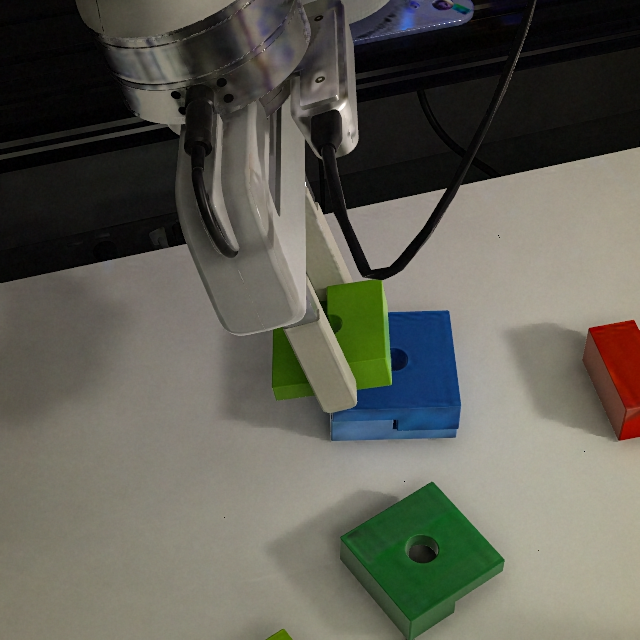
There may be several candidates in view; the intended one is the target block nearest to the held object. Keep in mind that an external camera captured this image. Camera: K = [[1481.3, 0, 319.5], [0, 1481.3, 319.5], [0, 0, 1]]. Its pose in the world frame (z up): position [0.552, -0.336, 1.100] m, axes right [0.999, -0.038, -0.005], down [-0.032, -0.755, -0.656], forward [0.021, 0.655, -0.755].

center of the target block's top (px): (392,358)
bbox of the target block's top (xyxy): [326, 309, 462, 411]
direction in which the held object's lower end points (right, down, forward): [0.19, 0.71, 0.68]
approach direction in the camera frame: [0.00, 0.66, 0.76]
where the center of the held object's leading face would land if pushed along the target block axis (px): (332,392)
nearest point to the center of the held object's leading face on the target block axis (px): (394,318)
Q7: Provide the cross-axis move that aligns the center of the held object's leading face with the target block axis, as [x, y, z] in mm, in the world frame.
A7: [33.8, 21.9, 0.0]
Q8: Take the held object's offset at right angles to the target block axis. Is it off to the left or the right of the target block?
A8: left
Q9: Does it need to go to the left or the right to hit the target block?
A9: right
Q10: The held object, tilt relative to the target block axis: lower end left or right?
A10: right
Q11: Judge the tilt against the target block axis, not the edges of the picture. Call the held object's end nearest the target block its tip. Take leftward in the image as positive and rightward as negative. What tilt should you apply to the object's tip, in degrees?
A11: 10.7°
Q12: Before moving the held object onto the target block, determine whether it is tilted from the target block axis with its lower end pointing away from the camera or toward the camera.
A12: toward
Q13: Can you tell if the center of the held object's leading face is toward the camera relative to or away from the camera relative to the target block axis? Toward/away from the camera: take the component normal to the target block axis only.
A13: toward
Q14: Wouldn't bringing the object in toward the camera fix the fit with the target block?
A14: No
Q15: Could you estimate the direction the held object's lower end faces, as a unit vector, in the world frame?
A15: [0.18, -0.10, -0.98]
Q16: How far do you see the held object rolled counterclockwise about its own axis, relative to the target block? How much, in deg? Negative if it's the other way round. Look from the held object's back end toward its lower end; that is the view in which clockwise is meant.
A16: -1.2
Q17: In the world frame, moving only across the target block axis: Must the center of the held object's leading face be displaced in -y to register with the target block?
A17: no
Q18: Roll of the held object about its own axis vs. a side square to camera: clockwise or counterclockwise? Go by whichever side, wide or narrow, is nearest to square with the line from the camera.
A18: clockwise
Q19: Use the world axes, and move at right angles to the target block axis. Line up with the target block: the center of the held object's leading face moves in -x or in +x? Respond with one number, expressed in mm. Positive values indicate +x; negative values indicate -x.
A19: 33.8
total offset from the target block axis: 40.2 mm
